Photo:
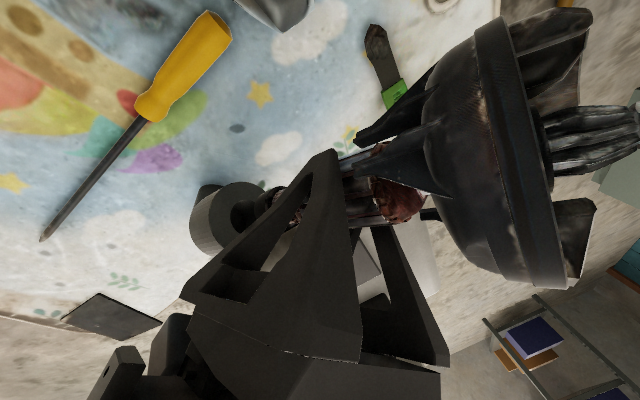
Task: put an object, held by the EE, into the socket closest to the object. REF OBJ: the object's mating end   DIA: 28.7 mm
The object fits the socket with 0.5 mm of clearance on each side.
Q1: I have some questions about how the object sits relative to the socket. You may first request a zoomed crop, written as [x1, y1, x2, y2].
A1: [180, 70, 410, 300]
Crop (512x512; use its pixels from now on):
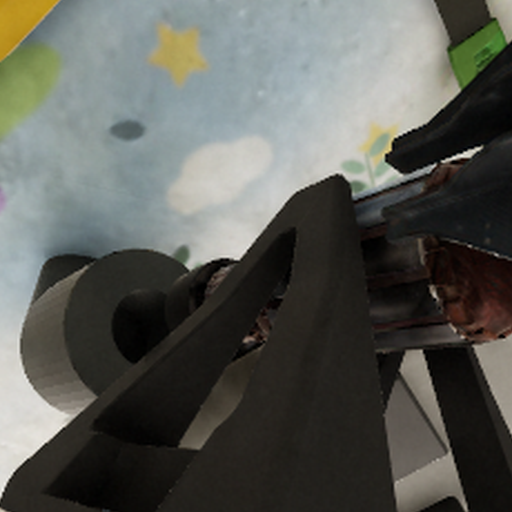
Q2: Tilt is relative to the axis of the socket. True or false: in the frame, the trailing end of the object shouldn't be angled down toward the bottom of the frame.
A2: True
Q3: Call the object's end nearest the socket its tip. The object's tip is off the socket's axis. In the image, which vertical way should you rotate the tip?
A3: Down
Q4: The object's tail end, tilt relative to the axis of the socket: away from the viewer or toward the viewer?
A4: Toward
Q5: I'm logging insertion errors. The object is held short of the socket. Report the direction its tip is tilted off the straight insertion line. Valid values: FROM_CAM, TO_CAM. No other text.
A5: FROM_CAM
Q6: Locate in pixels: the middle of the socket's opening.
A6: (151, 328)
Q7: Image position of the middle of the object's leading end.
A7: (200, 312)
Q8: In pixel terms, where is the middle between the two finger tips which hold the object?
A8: (373, 234)
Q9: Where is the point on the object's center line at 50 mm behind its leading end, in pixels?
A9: (308, 287)
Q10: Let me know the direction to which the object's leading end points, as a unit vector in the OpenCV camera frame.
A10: [-0.70, 0.16, 0.69]
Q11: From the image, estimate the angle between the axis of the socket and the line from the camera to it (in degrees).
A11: 31°
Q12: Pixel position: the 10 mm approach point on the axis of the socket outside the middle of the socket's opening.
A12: (166, 323)
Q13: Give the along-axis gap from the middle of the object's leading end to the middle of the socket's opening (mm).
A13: 31.6 mm
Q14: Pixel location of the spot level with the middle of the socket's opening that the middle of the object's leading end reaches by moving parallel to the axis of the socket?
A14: (150, 328)
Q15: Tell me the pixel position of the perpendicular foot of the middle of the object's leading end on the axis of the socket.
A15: (201, 312)
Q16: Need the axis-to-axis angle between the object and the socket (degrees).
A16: 4°
